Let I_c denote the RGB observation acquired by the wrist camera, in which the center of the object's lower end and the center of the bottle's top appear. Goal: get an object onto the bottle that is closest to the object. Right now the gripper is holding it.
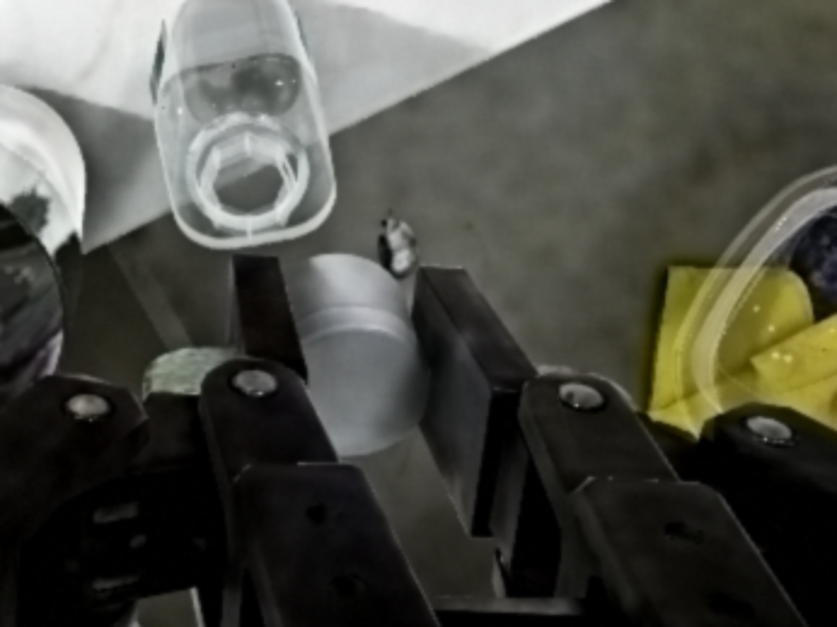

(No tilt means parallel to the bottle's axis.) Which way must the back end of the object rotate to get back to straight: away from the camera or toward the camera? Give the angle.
Toward the camera, 10°
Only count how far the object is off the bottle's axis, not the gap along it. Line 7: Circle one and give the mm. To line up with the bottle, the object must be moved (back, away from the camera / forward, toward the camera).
Forward, toward the camera, 7 mm
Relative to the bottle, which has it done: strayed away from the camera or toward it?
away
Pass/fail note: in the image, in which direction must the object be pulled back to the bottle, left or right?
Left
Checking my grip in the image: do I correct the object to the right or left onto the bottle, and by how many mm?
Left, 10 mm
